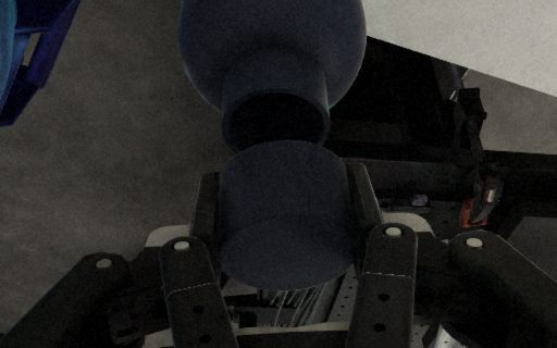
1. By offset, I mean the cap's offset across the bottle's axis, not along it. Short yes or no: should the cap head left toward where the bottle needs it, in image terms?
Yes
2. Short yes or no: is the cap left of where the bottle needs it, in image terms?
No
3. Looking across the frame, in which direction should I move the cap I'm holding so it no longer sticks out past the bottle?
To the left.
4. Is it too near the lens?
No
